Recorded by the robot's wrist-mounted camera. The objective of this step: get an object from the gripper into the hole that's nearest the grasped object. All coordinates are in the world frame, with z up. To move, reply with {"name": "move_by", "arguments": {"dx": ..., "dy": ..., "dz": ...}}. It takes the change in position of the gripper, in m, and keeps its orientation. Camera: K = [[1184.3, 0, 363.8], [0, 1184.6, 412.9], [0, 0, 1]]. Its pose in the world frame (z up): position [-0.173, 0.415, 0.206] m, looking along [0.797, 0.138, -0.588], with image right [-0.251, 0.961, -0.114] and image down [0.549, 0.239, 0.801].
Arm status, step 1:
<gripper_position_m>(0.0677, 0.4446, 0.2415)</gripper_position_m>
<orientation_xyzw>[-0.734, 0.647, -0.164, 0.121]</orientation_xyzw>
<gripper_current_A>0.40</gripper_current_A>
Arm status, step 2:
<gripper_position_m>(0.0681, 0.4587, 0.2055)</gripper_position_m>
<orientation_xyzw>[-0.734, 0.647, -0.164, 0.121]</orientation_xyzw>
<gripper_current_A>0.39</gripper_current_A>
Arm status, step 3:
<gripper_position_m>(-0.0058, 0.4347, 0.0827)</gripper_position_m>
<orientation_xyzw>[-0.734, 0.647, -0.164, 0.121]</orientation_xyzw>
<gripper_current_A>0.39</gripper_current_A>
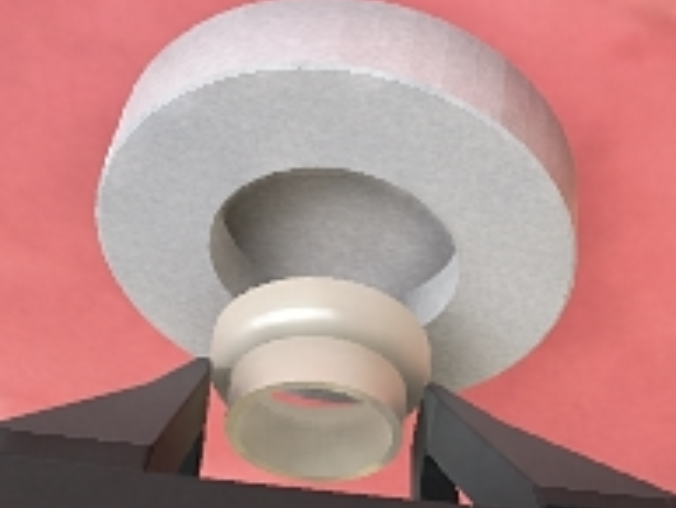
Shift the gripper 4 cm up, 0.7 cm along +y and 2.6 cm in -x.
{"name": "move_by", "arguments": {"dx": -0.0260, "dy": 0.0070, "dz": 0.0400}}
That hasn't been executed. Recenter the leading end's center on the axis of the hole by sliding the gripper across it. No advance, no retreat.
{"name": "move_by", "arguments": {"dx": -0.0129, "dy": -0.0020, "dz": 0.0000}}
